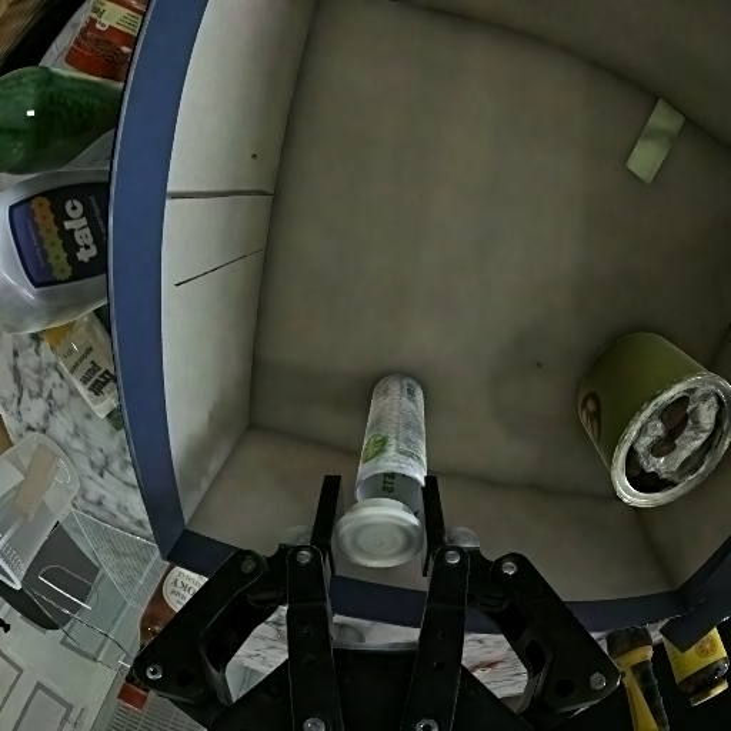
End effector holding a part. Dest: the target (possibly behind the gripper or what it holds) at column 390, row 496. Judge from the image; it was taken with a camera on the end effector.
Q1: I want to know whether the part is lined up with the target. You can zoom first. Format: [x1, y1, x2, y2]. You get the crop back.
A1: [310, 450, 470, 610]
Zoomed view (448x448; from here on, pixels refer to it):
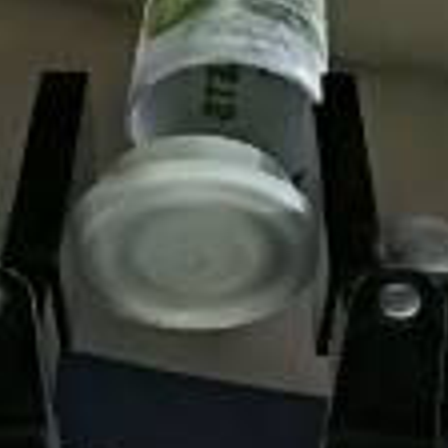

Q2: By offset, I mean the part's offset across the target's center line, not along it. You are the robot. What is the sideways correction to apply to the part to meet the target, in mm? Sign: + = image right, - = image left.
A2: +3 mm

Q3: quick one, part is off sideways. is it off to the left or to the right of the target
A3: to the left

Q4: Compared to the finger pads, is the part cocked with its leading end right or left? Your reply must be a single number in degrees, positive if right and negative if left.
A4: 0

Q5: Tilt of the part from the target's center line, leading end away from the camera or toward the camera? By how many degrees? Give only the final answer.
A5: 0 degrees

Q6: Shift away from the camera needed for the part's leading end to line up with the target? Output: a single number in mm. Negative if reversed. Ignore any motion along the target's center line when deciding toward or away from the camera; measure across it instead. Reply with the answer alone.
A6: -4

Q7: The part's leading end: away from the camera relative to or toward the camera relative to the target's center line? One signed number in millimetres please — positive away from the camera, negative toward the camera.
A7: 4

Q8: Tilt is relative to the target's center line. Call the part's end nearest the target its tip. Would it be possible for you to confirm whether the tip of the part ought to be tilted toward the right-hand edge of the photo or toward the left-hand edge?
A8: It ought to be tilted toward the right-hand edge.

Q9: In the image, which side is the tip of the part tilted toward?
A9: Left
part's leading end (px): (195, 201)
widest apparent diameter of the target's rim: 192 px
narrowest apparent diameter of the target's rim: 132 px
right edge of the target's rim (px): (322, 139)
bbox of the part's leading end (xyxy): [98, 134, 292, 258]
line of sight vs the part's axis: 49 degrees
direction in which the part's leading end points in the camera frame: [0.05, -0.44, 0.90]
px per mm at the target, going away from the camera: 4.8
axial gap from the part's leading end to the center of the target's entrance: 10 mm
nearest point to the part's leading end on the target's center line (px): (222, 183)
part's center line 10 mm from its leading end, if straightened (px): (189, 255)
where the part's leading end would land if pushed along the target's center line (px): (200, 150)
